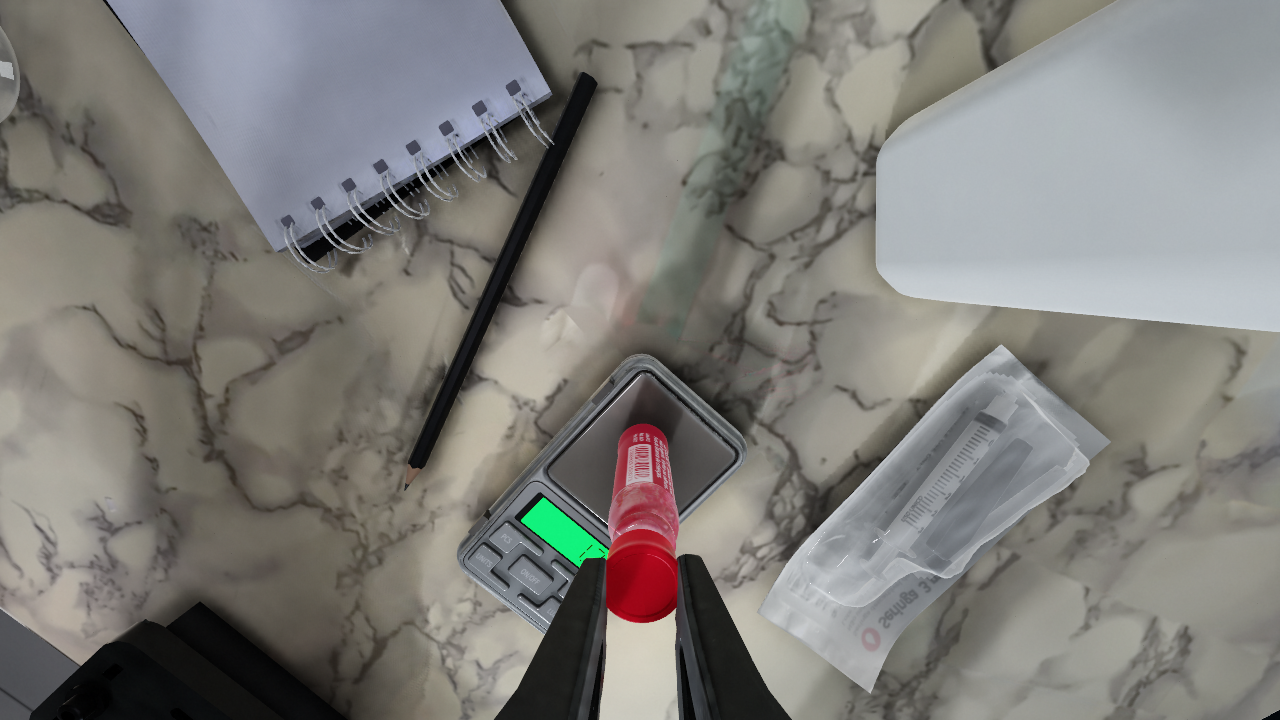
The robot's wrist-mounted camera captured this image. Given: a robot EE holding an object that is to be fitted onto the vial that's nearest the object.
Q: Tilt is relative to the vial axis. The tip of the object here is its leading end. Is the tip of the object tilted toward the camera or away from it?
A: away
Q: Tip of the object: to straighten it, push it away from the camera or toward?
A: Toward
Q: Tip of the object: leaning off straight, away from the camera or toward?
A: Away
